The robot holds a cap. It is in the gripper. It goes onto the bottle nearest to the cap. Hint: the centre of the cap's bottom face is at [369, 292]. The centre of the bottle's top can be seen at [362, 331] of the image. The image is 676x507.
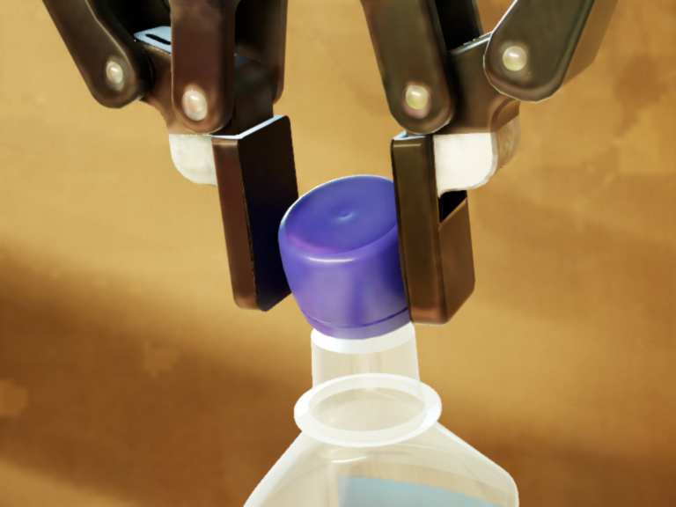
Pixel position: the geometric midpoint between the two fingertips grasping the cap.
[351, 305]

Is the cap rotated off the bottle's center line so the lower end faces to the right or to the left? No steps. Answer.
Right

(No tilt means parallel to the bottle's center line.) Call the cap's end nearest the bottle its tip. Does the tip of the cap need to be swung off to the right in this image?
No.

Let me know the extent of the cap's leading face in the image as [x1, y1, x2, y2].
[302, 247, 437, 342]

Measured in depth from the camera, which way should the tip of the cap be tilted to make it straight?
Toward the camera

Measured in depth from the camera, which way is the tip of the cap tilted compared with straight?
Away from the camera

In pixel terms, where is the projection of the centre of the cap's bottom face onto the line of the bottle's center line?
[360, 292]

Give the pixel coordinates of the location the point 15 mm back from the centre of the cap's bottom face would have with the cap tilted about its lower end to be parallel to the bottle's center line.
[364, 226]

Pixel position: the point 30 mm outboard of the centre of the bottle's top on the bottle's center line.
[354, 200]

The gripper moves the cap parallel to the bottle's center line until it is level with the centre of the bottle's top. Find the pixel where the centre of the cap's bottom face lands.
[371, 332]

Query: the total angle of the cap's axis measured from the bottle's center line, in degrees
22
